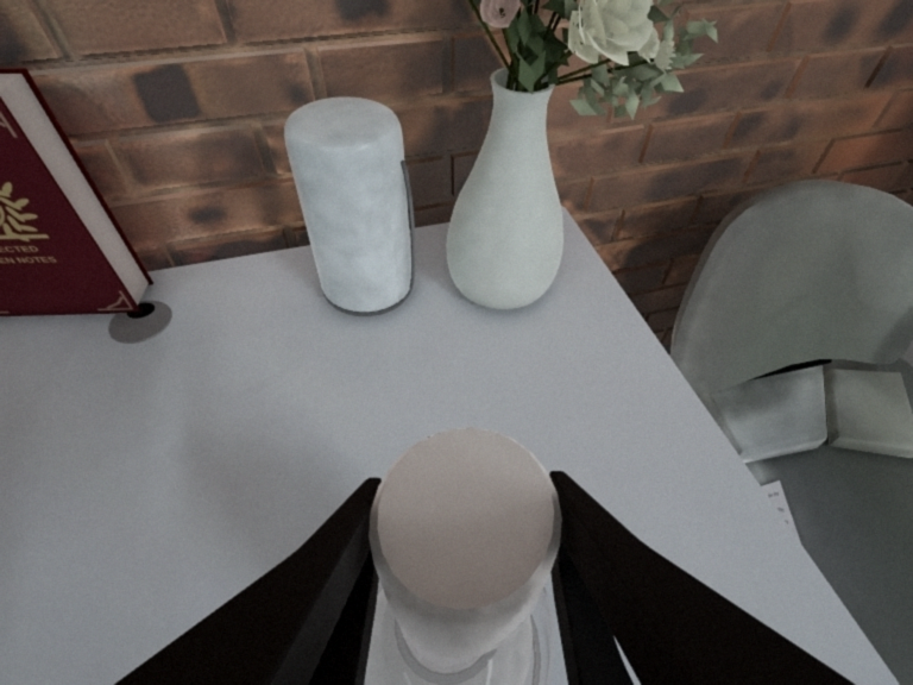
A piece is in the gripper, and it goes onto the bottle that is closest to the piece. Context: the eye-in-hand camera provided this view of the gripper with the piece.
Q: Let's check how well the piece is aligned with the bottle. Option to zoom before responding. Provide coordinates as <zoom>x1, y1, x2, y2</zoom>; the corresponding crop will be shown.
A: <zoom>340, 415, 610, 685</zoom>
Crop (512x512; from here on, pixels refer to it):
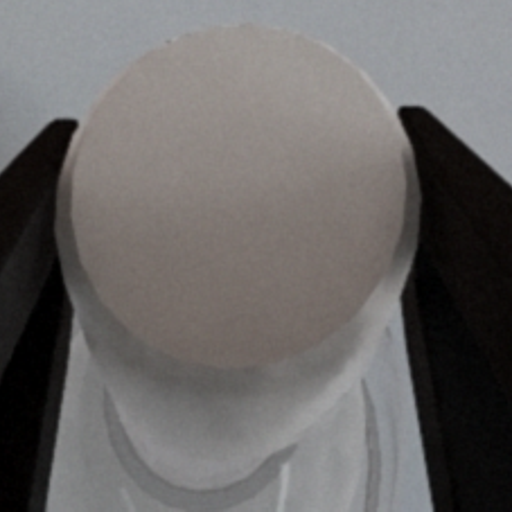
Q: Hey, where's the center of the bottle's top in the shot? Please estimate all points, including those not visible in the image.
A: [208, 341]
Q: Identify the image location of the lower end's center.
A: [235, 277]
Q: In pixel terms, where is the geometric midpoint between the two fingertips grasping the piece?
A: [236, 156]
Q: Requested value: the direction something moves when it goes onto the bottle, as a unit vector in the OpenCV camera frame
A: [-0.02, 0.65, 0.76]
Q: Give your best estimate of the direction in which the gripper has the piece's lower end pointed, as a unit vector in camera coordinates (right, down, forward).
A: [0.00, 0.65, 0.76]
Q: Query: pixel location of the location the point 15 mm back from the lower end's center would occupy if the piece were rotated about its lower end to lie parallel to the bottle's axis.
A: [239, 232]
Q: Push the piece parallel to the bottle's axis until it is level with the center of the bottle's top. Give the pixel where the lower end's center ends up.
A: [227, 368]
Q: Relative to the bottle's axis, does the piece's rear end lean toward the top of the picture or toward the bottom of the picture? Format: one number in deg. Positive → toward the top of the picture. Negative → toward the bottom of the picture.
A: 0
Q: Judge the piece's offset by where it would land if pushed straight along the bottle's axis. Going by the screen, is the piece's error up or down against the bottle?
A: The error is down on the screen.
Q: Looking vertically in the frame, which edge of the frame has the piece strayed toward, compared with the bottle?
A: The bottom edge
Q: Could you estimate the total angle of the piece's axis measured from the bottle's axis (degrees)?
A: 1
